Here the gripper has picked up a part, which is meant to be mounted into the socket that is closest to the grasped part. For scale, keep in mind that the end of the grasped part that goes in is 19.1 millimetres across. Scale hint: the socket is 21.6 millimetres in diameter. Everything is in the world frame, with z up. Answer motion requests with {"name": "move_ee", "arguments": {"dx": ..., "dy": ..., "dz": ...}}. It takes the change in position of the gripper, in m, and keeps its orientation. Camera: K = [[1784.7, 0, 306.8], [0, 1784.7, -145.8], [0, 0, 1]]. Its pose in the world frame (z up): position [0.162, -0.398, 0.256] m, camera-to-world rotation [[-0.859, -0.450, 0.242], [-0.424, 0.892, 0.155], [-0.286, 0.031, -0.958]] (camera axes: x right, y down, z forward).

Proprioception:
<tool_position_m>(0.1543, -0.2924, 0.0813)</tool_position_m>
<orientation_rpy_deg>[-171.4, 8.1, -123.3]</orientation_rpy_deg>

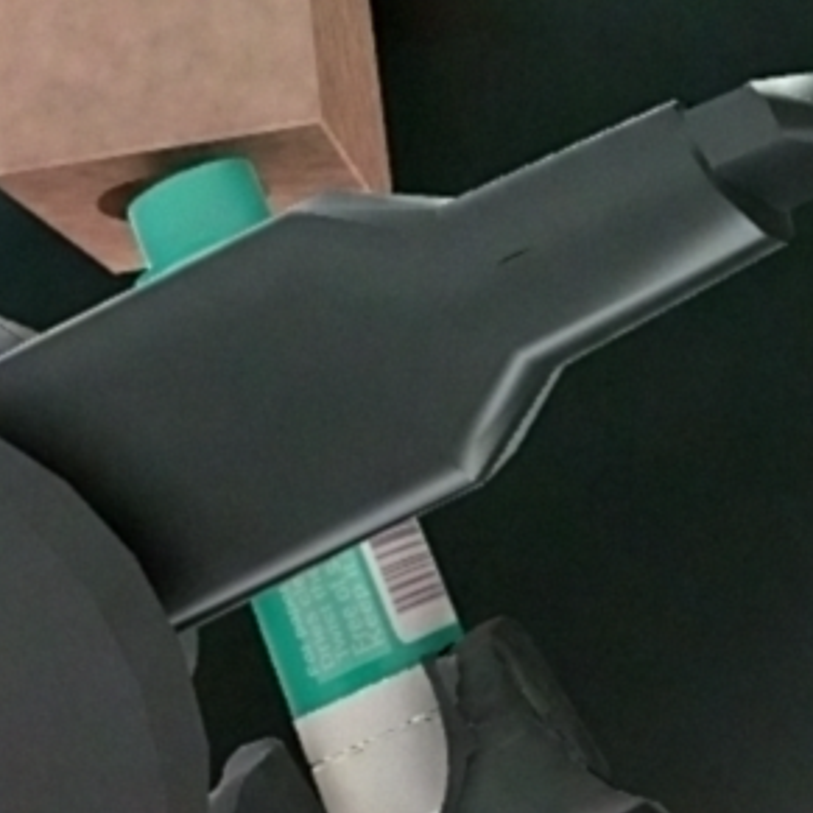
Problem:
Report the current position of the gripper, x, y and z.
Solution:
(0.1543, -0.2924, 0.0813)
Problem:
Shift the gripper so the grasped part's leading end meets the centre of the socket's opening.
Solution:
{"name": "move_ee", "arguments": {"dx": 0.0033, "dy": 0.0067, "dz": -0.0137}}
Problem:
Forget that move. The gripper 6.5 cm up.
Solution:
{"name": "move_ee", "arguments": {"dx": 0.0000, "dy": 0.0000, "dz": 0.0650}}
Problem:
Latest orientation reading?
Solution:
[-171.4, 8.1, -123.3]
